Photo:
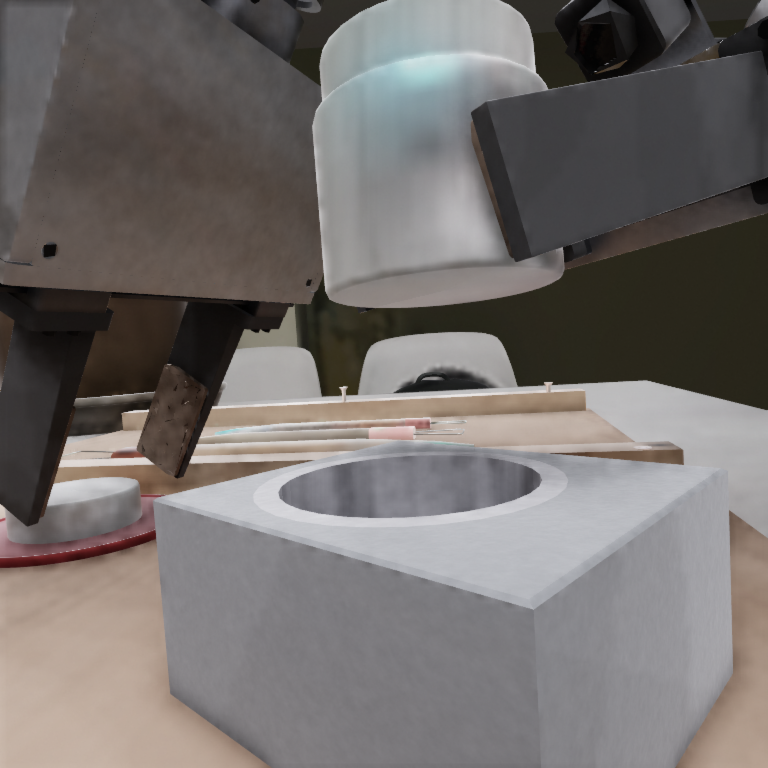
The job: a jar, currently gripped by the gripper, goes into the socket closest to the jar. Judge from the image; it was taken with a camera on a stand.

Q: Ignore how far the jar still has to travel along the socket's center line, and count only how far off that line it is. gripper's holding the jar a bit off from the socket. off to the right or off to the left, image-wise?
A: to the right
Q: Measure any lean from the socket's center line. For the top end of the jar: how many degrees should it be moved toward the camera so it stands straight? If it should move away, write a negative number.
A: +4°
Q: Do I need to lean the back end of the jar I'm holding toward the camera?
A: Yes.
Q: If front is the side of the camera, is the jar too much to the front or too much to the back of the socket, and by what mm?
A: Too much to the back, 10 mm.
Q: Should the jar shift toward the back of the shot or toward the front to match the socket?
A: Toward the front
